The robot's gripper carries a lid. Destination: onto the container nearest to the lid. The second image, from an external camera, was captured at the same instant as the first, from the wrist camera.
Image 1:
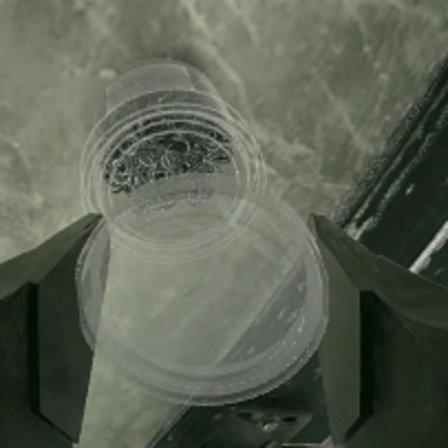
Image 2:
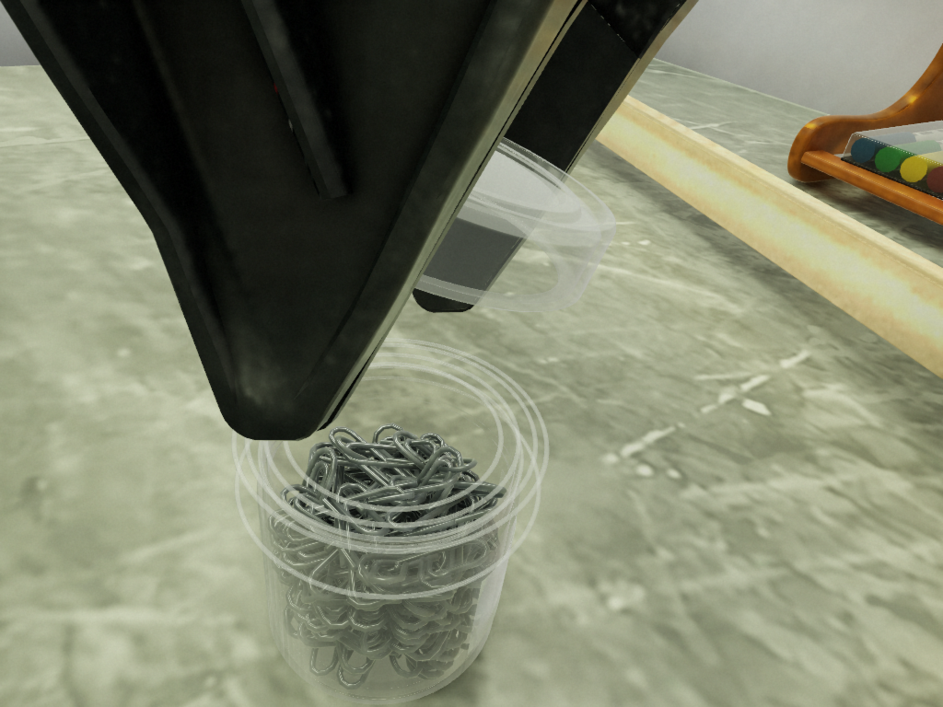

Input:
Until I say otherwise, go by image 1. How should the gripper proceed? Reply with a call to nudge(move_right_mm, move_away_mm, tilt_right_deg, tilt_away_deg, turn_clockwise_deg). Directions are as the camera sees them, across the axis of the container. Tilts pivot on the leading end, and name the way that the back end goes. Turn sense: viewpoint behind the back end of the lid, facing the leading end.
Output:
nudge(-0.6, -0.1, 10, 15, 0)

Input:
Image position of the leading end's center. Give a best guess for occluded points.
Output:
[202, 285]

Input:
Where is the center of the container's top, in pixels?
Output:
[175, 191]

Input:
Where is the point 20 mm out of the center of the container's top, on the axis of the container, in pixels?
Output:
[185, 229]

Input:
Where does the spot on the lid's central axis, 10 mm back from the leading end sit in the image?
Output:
[200, 307]

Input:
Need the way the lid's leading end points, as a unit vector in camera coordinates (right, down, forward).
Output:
[0.02, -0.15, 0.99]

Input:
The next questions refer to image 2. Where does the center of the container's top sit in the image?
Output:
[395, 424]

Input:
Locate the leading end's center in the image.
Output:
[407, 210]

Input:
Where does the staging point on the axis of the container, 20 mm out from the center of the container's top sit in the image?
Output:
[400, 337]

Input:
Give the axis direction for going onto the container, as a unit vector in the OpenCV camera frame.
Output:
[-0.11, 0.81, 0.57]

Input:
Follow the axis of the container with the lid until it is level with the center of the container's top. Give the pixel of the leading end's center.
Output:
[394, 426]

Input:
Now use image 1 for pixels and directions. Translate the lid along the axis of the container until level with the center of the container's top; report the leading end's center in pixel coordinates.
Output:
[177, 190]
